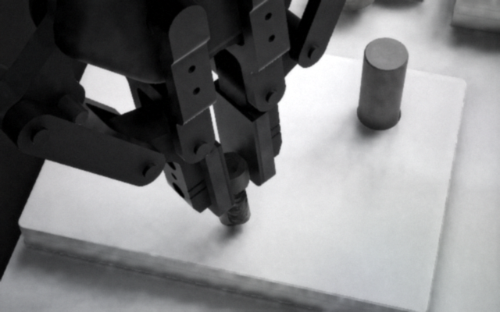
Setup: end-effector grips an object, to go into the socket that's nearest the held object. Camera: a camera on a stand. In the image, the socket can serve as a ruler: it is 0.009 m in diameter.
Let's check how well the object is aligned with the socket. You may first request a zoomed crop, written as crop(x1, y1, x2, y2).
crop(200, 160, 310, 270)
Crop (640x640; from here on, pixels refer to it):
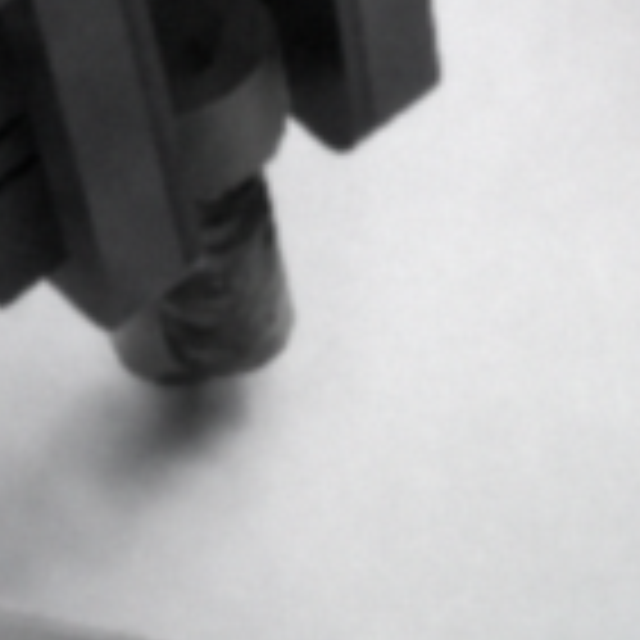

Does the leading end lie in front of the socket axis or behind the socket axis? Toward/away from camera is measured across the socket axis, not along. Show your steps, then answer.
Leading end at (230, 329), socket at (177, 321)
Gap along the axis ≈ 4.2 mm
Pushed straight in, it lands at (232, 363)
Its miss has a component of 45.4 px toward the viewer
Scale that way ≈ 13.84 px/mm
Offset = 45.4 / 13.84 = 3.3 mm
Final answer: in front

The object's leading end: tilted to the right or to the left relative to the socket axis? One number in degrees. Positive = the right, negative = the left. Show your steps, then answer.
Leading end at (230, 329)
20 mm back along its center line: (183, 124)
If it were straight, that would be at (219, 156)
The difference has a component of 32.9 px to the left
At about 16.95 px/mm, that's 32.9 / 16.95 = 1.9 mm
Its top leans asin(1.9 / 20) = 5° that way, so its leading end points to the right
Final answer: 5

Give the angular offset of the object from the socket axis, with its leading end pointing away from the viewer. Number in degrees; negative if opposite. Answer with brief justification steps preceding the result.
If it were straight, the object would be seen about 31° from end-on
It's seen about 38° from end-on
Its top leans 38 - 31 = 7° away from the viewer, so its leading end points toward the viewer
Final answer: -7
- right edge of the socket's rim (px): (249, 316)
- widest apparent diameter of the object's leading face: 132 px
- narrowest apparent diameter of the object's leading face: 103 px
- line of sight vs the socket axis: 31°
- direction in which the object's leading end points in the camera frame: [0.13, 0.65, 0.75]
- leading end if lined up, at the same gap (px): (174, 287)
